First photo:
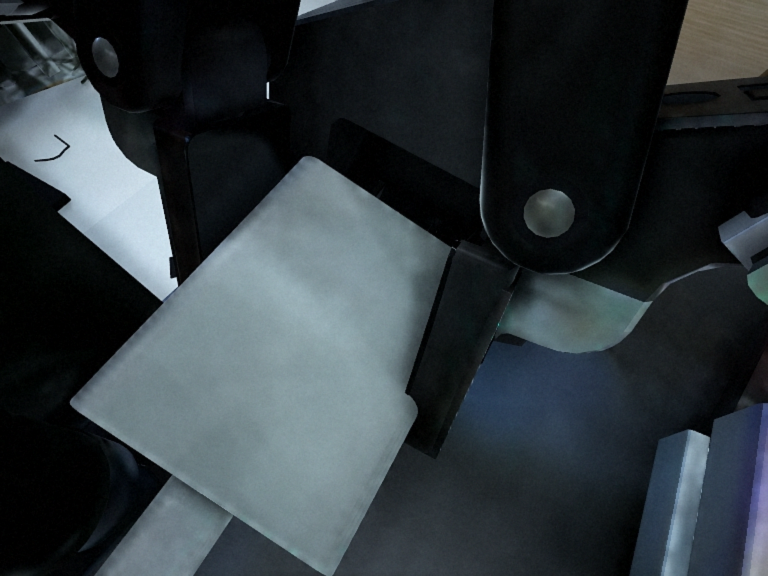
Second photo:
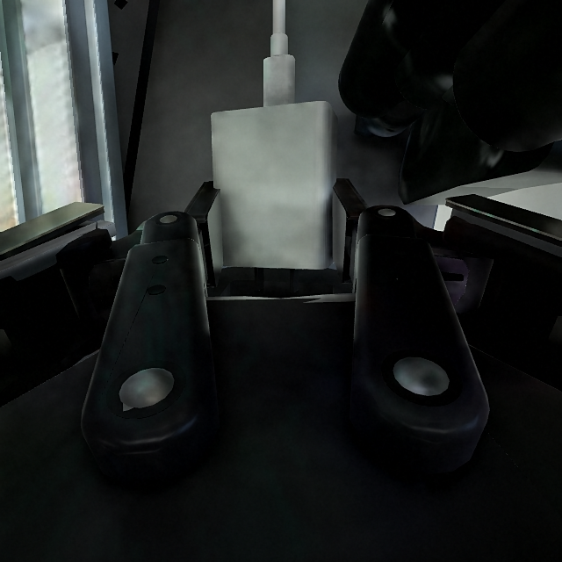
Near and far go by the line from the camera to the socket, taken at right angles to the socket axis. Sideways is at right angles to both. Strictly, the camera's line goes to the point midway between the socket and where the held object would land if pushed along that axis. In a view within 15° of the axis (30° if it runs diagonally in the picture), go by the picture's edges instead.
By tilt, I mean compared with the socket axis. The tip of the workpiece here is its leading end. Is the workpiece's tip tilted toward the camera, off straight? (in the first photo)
Yes.

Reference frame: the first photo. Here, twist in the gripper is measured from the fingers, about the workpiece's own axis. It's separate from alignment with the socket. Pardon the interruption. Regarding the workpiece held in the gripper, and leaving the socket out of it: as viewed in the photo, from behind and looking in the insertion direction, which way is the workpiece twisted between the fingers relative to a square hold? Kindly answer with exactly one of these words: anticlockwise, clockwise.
clockwise

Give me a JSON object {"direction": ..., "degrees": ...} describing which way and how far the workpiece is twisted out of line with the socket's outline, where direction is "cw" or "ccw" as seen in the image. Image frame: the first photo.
{"direction": "cw", "degrees": 10}

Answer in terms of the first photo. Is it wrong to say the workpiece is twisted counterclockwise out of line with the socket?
Yes
